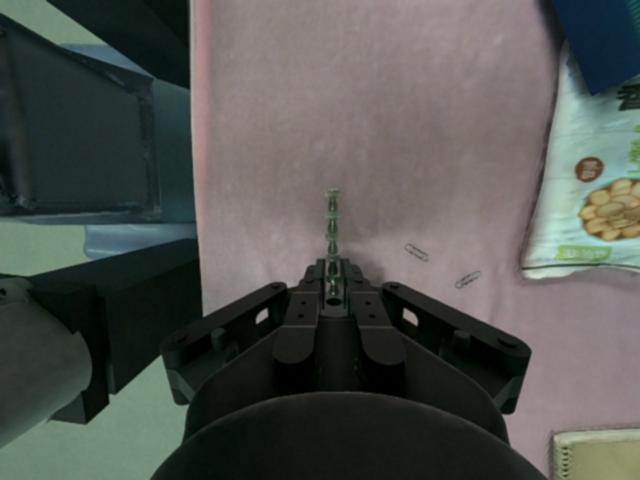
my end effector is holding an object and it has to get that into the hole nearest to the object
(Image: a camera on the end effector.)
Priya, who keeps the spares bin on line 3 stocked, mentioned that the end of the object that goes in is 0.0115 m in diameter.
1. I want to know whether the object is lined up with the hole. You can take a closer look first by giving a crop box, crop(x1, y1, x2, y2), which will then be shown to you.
crop(290, 240, 390, 340)
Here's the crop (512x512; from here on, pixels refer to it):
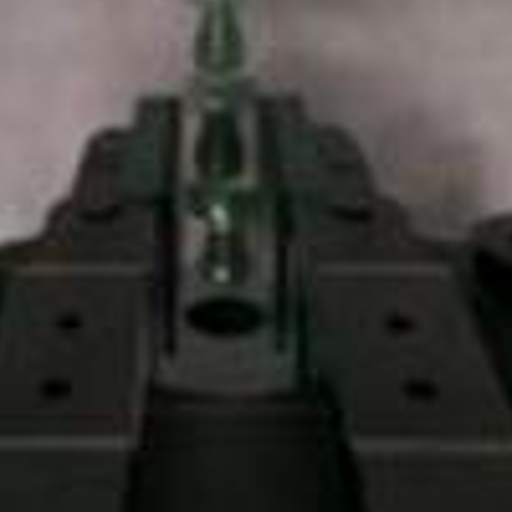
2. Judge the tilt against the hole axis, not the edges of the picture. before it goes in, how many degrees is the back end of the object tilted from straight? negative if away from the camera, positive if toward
-7°
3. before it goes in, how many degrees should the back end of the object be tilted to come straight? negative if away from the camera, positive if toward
+7°
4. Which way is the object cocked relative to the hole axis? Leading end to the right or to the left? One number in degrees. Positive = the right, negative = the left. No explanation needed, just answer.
0
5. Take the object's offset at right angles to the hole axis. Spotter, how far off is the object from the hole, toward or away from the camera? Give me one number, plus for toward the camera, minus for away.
+3.8 mm
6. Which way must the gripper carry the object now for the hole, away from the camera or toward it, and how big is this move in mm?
Away from the camera, 3.8 mm.
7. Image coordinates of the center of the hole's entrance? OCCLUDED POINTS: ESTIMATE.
[226, 316]
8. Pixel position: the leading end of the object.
[226, 285]
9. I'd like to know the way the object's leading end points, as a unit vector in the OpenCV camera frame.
[0.02, 1.00, 0.06]
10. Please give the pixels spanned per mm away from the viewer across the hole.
3.0
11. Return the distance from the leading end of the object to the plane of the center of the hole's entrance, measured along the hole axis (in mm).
7.0
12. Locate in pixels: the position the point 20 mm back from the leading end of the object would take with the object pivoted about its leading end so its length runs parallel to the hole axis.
[225, 159]
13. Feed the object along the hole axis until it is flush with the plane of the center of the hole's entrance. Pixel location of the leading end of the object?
[226, 328]
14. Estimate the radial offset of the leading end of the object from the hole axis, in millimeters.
3.8
